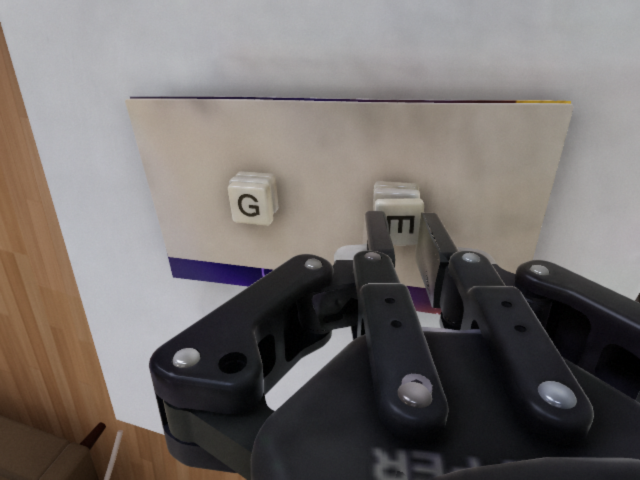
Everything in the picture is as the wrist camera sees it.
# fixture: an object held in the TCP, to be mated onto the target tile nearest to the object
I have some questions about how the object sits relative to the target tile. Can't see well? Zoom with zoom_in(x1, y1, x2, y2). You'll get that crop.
zoom_in(360, 160, 460, 260)
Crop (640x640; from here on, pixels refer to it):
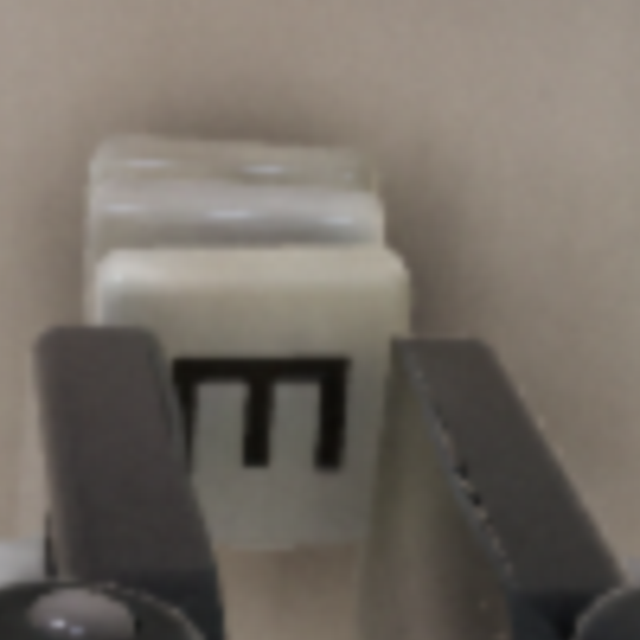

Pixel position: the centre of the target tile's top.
(224, 342)

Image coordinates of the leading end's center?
(240, 385)

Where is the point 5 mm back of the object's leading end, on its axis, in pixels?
(250, 416)

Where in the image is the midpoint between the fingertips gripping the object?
(241, 479)

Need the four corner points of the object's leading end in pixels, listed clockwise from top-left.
(95, 247), (402, 243), (378, 517), (86, 519)

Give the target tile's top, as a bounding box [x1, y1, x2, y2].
[78, 200, 382, 480]

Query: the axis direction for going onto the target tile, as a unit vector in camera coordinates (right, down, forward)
[0.26, -0.50, 0.83]

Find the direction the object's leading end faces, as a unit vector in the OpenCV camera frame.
[0.04, -0.44, 0.90]

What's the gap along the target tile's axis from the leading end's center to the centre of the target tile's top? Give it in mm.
7.2 mm

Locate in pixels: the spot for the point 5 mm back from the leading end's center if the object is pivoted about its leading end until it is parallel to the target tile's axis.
(231, 421)

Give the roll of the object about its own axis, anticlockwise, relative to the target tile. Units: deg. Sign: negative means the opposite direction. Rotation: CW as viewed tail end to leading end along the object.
0

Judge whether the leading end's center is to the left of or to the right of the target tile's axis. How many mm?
1.7 mm right

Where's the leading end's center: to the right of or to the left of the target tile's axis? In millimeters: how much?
1.7 mm right

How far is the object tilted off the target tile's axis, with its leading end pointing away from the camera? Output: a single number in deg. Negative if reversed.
7

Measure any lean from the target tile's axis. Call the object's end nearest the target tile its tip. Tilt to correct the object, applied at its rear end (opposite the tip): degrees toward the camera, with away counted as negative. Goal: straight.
-7°

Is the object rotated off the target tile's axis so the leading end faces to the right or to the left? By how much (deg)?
12° left

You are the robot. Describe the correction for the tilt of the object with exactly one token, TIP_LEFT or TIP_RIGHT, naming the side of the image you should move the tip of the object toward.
TIP_RIGHT
